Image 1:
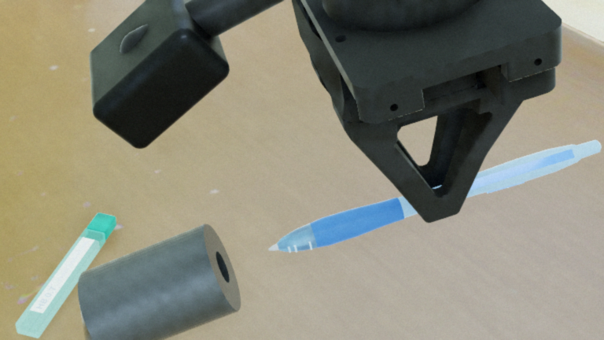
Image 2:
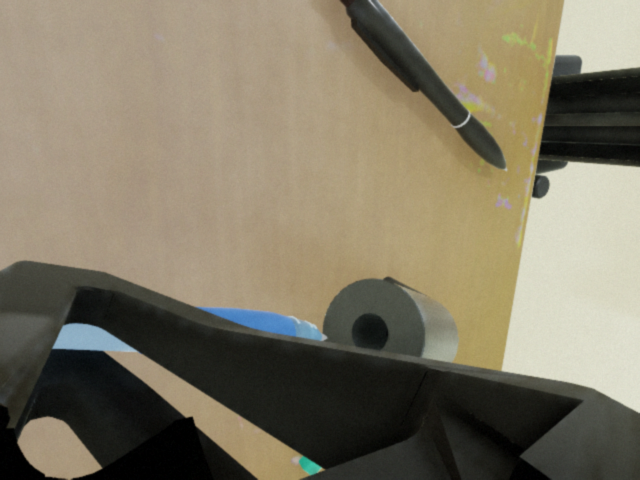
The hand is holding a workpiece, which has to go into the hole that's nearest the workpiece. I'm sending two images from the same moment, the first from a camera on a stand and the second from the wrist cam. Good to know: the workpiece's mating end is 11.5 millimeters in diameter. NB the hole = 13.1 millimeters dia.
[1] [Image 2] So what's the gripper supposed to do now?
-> Tilt the workpiece's back end 9 deg toward the camera, pivoting on its leading end. Move the workpiece 2.0 mm up in the image and 6.1 mm toward the camera. Then guide it straight in.

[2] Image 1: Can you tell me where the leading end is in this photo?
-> [268, 249]

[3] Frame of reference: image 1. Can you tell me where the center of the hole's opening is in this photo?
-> [222, 266]

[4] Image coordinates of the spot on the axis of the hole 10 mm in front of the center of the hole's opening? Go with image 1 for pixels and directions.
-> [245, 257]

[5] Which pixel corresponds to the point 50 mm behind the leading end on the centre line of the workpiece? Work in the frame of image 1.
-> [386, 212]

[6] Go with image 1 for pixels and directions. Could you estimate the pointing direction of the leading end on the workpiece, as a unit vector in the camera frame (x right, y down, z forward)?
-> [-0.95, 0.29, -0.06]

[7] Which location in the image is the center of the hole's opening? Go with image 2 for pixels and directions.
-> [369, 333]

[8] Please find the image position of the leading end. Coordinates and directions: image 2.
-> [326, 337]

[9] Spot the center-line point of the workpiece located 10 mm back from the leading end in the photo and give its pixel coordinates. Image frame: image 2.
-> [304, 336]

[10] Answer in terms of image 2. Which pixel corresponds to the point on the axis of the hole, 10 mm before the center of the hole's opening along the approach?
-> [356, 332]

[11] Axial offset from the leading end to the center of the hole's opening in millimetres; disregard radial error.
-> 18.6 mm

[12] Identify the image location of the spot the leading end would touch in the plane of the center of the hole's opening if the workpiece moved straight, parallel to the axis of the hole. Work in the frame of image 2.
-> [352, 338]

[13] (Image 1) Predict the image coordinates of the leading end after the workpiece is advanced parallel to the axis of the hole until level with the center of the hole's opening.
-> [226, 266]
